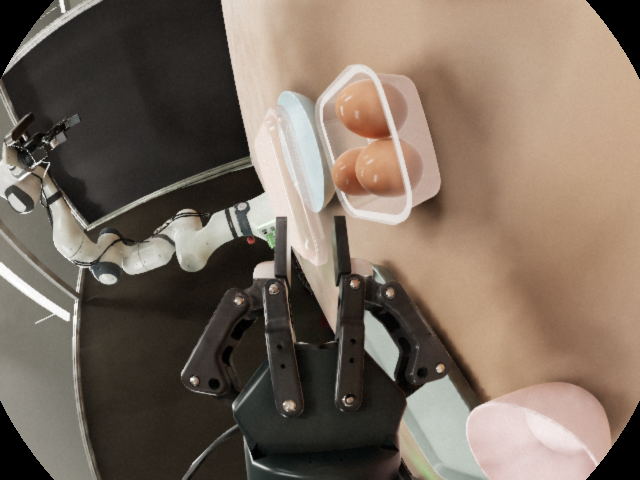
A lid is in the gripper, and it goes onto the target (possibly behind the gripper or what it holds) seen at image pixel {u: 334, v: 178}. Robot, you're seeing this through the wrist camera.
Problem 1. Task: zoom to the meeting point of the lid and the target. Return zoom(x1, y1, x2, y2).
zoom(190, 40, 440, 290)
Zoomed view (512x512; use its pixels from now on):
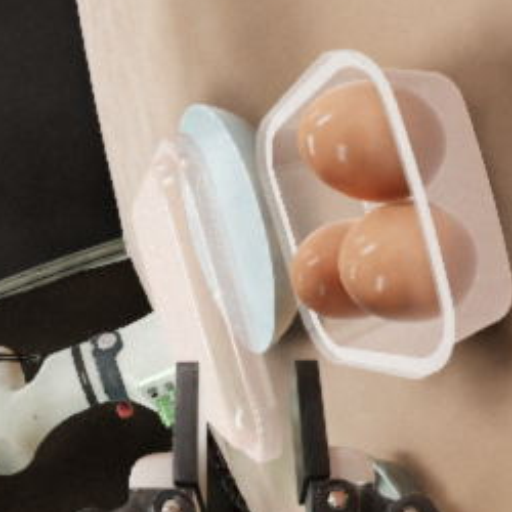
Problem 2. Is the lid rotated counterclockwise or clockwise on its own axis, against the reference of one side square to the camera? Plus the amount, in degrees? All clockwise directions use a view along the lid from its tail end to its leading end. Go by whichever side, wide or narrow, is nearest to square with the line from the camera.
4° clockwise
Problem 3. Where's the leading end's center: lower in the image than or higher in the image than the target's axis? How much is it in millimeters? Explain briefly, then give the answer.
Leading end at (204, 299), target at (295, 283)
Gap along the axis ≈ 33.9 mm
Pushed straight on, it lands at (291, 272)
Its miss has a component of 11.6 px up in the image
Scale that way ≈ 2.7 px/mm
Offset = 11.6 / 2.7 = 4.3 mm
=> 4.3 mm higher
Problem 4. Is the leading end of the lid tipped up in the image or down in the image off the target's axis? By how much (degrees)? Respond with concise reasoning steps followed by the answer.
Leading end at (204, 299)
10 mm back along its center line: (177, 307)
If it were straight, that would be at (177, 307)
The difference has a component of 0.2 px up in the image
At about 2.86 px/mm, that's 0.2 / 2.86 = 0.1 mm
Its tail end leans asin(0.1 / 10) = 1° that way, so its leading end points down in the image
=> 1° down
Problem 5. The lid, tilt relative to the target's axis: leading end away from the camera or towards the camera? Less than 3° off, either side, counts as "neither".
neither
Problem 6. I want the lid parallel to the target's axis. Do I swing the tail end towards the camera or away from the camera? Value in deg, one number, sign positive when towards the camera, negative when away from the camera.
-1
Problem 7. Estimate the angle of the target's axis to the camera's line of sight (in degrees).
69
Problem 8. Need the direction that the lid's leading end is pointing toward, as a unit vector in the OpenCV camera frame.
[0.91, -0.34, 0.25]
